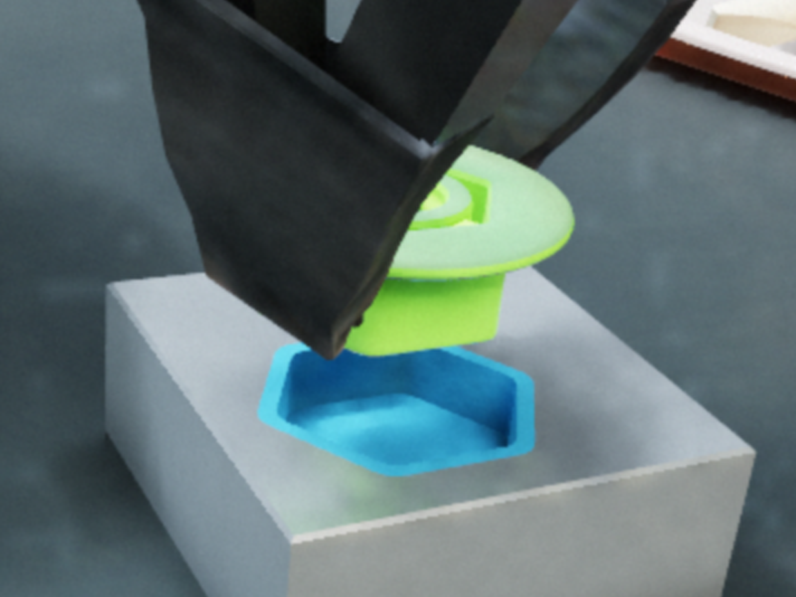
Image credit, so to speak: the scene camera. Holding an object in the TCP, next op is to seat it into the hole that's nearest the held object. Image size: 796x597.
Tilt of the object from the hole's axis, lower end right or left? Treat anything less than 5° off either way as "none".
none

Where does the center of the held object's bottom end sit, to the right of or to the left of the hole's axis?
Left

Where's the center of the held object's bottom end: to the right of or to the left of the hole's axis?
Left
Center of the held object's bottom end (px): (379, 299)
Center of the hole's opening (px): (401, 396)
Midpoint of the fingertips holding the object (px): (395, 262)
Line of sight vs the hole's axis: 61°
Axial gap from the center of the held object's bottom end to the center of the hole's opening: 11.4 mm
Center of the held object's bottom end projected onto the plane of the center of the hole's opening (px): (370, 396)
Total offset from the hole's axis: 3.3 mm
